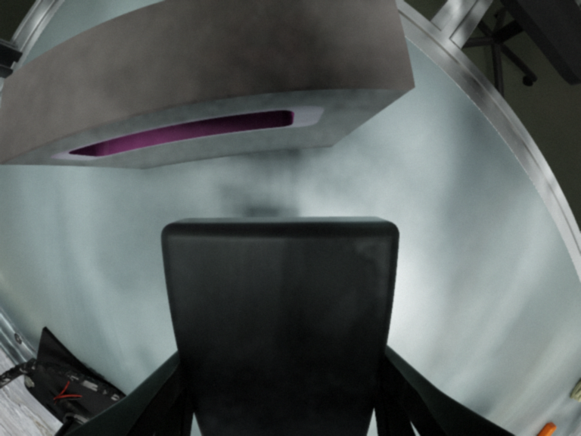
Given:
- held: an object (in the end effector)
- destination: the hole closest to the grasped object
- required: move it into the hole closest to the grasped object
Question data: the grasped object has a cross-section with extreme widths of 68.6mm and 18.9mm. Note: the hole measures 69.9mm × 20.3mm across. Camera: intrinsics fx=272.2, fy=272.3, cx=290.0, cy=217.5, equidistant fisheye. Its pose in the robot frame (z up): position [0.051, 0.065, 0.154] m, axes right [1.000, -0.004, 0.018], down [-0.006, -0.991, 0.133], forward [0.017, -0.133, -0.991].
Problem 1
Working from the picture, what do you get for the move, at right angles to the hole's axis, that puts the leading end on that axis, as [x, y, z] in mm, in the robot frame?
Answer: [-28.4, -2.4, 3.9]

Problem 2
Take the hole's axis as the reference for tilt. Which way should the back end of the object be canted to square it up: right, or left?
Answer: It should be canted right.

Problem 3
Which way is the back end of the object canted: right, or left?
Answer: It's canted left.

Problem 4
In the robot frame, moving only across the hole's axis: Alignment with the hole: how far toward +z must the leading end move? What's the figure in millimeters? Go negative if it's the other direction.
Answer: 3.9

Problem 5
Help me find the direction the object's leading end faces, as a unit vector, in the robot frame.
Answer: [0.00, 1.00, 0.00]

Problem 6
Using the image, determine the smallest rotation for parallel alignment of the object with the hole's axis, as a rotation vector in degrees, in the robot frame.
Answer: [0, 0, 5]

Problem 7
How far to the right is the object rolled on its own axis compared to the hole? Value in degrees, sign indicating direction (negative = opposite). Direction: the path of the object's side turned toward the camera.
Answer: 0

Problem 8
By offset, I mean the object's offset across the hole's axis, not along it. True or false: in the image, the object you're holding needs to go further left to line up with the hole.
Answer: True

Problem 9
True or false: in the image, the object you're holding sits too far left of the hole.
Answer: False
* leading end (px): (279, 219)
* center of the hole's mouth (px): (172, 134)
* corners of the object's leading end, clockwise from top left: (159, 224), (180, 216), (379, 214), (400, 222)
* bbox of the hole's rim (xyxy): [63, 109, 294, 157]
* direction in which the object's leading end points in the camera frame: [-0.01, -0.99, -0.13]
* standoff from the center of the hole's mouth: 27.8 mm
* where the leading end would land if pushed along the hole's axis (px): (270, 123)
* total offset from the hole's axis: 28.8 mm
